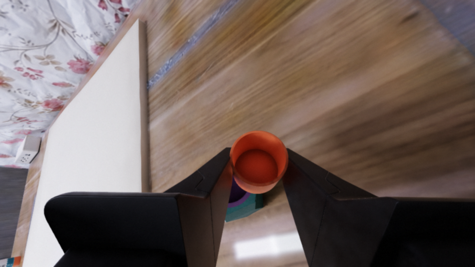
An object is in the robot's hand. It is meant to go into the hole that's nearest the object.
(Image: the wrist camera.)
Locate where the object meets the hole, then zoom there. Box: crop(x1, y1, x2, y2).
crop(150, 87, 330, 267)
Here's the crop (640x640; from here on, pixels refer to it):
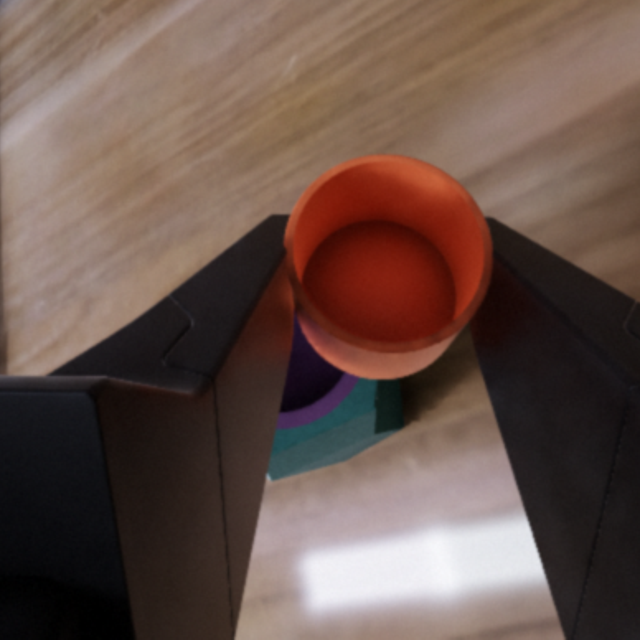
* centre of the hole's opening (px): x=280, y=337
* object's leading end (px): x=377, y=294
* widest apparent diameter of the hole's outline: 148 px
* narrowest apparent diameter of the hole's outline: 139 px
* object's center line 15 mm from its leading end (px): x=383, y=268
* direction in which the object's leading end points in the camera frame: [0.03, 0.44, 0.90]
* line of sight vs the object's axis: 16°
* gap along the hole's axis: 34.1 mm
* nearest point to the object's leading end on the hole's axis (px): x=261, y=267
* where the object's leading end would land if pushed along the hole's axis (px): x=373, y=361
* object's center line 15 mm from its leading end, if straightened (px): x=379, y=253

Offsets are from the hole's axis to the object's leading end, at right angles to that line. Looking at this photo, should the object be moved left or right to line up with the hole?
It should be moved left.

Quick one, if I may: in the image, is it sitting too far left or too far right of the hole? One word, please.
right

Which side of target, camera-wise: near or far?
Near.

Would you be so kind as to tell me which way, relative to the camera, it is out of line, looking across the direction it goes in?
Toward the camera

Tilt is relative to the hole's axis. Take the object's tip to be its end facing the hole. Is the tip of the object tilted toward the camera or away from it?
away

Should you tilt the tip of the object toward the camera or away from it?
toward
